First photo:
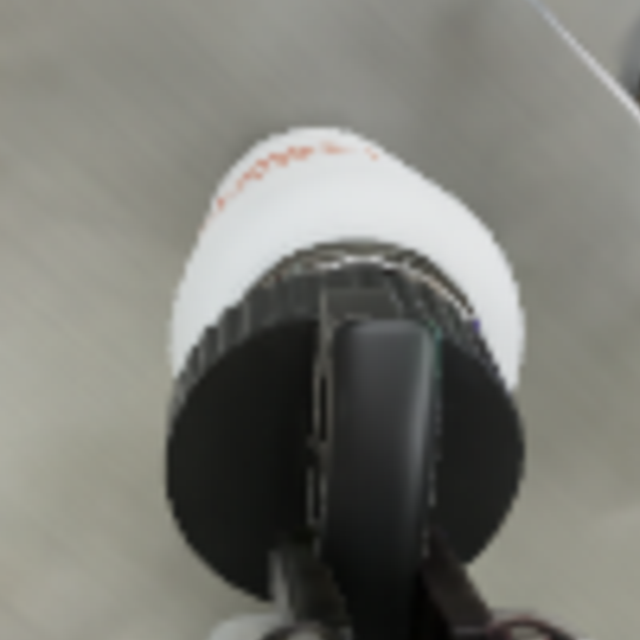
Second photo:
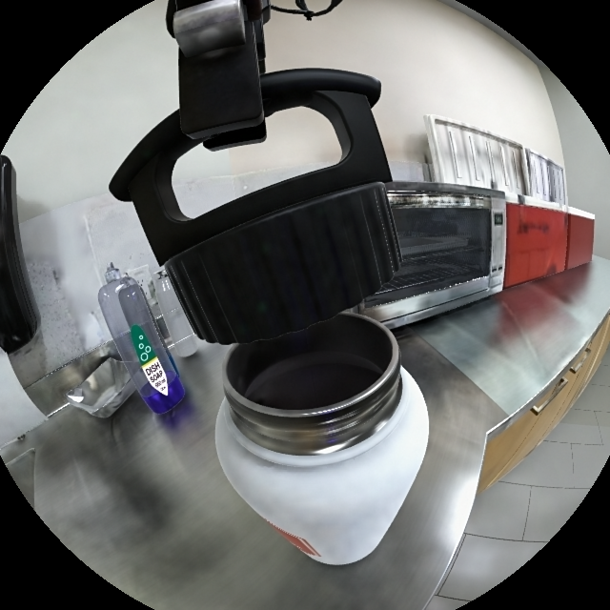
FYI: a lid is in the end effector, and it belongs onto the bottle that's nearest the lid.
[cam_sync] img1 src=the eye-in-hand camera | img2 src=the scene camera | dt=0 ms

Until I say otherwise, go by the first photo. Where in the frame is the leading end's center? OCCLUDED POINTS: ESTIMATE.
(332, 424)
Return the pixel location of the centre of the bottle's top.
(353, 391)
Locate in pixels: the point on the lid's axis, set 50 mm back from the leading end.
(359, 568)
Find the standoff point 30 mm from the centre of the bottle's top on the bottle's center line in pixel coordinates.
(365, 434)
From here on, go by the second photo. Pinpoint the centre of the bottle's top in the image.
(307, 346)
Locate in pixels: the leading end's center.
(292, 279)
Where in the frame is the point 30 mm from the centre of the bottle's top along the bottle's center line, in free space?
(291, 256)
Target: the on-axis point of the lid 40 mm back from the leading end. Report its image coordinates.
(248, 160)
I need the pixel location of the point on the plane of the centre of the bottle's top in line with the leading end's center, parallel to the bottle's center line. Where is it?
(303, 338)
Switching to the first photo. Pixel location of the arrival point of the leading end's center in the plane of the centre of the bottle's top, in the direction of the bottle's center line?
(326, 394)
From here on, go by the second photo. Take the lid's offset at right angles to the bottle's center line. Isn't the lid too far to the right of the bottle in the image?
No
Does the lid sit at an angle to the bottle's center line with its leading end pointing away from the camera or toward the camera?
Away
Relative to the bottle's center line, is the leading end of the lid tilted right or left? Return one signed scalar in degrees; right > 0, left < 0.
10.1
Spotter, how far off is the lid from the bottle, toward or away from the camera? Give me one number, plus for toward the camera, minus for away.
-6.0 mm
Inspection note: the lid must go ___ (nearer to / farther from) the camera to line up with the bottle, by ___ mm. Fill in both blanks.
Nearer to, 6.0 mm
